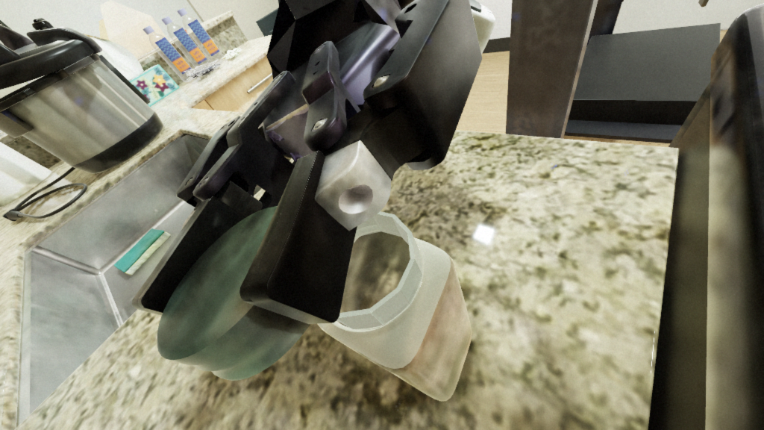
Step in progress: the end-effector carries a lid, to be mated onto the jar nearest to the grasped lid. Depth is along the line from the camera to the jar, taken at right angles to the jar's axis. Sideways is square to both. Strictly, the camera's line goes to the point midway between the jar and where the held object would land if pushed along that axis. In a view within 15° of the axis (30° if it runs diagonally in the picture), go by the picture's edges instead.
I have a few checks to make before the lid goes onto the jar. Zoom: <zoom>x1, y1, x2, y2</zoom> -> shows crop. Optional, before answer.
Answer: <zoom>110, 20, 520, 430</zoom>
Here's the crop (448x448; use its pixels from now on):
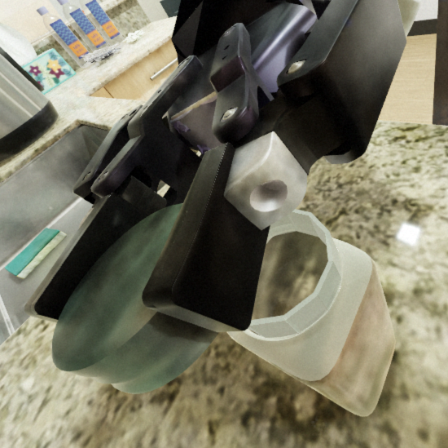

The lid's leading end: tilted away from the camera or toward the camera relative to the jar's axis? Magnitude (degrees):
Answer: toward, 12 deg

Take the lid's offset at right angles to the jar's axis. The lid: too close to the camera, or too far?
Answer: Too far

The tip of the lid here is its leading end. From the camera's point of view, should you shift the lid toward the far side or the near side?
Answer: The near side

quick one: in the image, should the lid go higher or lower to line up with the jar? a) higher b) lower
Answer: a

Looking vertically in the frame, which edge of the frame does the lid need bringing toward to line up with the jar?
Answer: The top edge
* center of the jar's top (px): (269, 258)
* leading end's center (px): (178, 298)
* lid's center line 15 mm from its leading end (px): (132, 270)
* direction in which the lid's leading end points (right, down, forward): [0.47, 0.64, 0.60]
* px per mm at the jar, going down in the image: 3.4
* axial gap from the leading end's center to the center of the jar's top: 6.4 mm
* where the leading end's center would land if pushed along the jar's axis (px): (192, 307)
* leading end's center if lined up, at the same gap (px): (260, 247)
